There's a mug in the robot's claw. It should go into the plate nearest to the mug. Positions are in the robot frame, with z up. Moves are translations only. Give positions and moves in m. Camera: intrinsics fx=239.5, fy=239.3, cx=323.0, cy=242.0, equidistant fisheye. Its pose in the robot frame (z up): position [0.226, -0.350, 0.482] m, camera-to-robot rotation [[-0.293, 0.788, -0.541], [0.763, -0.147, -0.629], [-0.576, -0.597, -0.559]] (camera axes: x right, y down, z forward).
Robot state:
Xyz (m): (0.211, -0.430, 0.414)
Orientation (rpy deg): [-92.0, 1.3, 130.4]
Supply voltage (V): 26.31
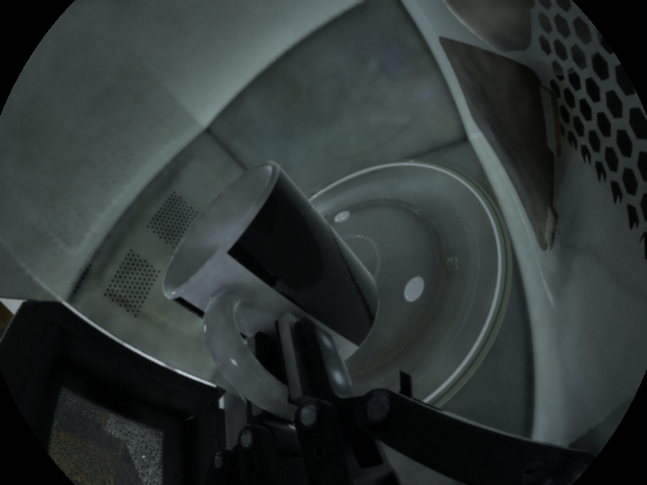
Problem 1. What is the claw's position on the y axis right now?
-0.430 m

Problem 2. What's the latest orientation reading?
[-92.0, 1.3, 130.4]
